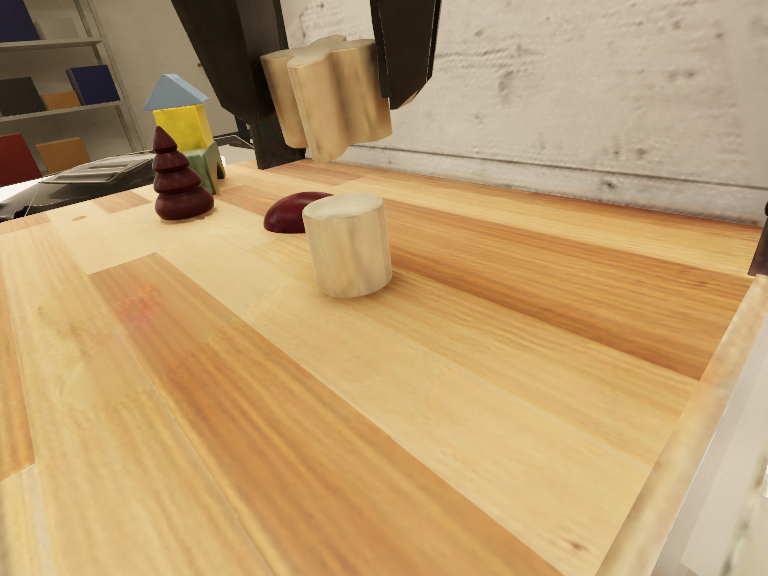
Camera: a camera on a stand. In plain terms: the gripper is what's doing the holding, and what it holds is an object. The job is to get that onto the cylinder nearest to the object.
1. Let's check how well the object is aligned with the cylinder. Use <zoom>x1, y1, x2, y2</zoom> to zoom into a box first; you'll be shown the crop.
<zoom>280, 10, 550, 280</zoom>
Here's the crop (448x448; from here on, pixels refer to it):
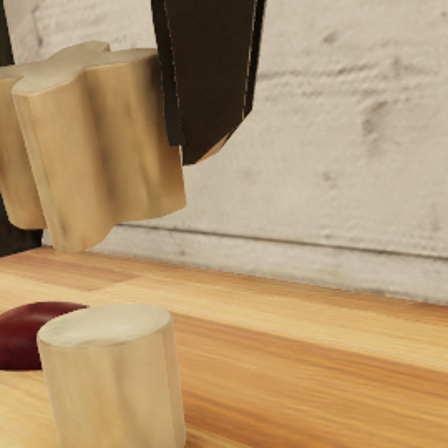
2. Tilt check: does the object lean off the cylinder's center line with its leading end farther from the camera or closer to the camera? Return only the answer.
farther
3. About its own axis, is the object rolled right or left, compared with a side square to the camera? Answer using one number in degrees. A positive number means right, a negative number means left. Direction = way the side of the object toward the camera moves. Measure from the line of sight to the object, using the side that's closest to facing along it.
26
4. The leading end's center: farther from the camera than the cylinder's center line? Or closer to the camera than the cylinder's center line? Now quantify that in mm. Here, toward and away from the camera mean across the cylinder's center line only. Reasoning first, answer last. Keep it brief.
Leading end at (96, 214), cylinder at (104, 322)
Gap along the axis ≈ 23.1 mm
Pushed straight on, it lands at (115, 335)
Its miss has a component of 14.7 px closer to the camera
Scale that way ≈ 1.51 px/mm
Offset = 14.7 / 1.51 = 9.7 mm
Answer: closer, 9.7 mm
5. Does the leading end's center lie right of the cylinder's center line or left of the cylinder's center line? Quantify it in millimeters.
right, 1.8 mm
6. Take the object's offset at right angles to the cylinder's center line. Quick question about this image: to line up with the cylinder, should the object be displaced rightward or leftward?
It should be displaced leftward.
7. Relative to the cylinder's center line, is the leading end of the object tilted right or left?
right
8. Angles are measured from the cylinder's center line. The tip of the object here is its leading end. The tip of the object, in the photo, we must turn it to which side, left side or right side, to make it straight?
left
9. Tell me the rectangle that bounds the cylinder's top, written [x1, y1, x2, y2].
[35, 301, 172, 347]
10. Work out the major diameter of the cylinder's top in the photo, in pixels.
138 px
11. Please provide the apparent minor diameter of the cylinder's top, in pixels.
41 px
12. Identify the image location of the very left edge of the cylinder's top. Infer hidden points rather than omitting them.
(35, 332)
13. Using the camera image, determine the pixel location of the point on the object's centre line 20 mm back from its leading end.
(70, 94)
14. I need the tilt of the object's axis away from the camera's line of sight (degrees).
70°
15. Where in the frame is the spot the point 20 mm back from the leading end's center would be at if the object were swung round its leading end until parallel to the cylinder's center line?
(77, 90)
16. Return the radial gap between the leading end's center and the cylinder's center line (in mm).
9.9 mm
